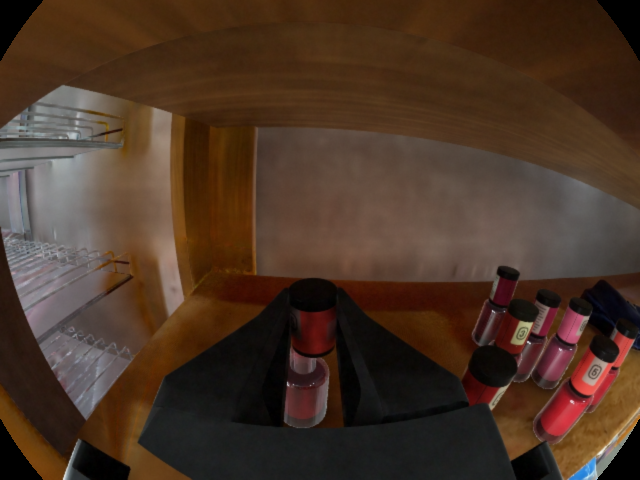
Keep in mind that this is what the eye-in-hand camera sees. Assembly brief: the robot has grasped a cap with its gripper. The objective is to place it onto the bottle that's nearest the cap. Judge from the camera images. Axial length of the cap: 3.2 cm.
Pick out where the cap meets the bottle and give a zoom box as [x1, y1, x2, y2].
[240, 260, 350, 370]
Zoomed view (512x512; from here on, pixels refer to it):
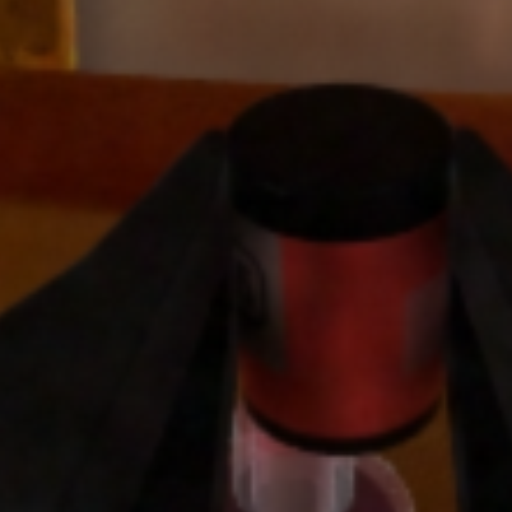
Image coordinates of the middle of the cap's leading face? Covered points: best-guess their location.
(342, 387)
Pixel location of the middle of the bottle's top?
(295, 416)
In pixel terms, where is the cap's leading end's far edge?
(343, 326)
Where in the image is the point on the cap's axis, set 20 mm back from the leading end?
(340, 234)
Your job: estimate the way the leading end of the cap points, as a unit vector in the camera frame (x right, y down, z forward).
[0.00, 0.95, 0.30]
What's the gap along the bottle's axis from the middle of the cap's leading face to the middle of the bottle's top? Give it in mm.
2 mm
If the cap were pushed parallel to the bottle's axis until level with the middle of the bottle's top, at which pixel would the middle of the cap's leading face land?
(341, 402)
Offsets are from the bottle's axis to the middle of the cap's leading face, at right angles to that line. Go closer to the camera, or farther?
Closer.
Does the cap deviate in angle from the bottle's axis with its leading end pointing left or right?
right
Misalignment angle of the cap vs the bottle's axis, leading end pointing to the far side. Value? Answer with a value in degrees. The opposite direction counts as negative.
1
